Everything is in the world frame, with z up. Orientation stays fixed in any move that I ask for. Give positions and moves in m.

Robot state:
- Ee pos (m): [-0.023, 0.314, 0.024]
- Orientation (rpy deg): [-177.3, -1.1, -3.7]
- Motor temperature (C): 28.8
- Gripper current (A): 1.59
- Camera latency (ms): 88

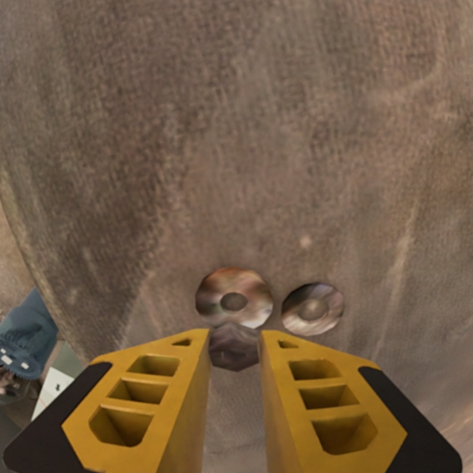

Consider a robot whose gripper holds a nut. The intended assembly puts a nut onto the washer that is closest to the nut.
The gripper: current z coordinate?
0.024
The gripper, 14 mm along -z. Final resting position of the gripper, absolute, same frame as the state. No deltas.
[-0.023, 0.314, 0.010]
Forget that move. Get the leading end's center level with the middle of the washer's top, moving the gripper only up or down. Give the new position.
[-0.023, 0.314, 0.004]
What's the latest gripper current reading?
1.59 A
